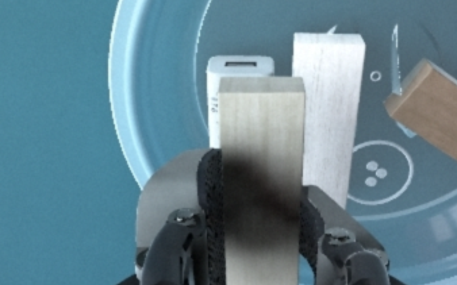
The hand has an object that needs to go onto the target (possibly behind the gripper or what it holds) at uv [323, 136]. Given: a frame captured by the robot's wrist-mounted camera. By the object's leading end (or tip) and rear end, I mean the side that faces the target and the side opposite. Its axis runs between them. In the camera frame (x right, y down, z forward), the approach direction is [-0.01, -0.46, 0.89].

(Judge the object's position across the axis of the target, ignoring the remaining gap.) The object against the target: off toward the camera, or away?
toward the camera
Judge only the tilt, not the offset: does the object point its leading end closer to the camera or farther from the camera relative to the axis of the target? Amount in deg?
1° farther
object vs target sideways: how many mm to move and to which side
28.5 mm, right
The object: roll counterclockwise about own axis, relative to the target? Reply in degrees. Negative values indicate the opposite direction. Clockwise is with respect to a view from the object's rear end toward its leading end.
1
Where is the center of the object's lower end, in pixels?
(261, 181)
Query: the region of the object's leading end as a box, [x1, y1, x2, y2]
[219, 76, 302, 268]
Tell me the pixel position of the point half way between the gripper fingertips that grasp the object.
(261, 198)
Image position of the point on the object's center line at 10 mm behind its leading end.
(261, 196)
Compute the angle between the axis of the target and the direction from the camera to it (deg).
31
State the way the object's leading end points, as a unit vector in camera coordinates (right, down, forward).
[-0.01, -0.44, 0.90]
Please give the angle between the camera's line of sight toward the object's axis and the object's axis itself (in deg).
34
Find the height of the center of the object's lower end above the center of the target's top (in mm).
37.9
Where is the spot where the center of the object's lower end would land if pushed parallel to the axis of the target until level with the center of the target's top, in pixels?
(260, 134)
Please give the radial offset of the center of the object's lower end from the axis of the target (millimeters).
28.9
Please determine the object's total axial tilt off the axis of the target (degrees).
1
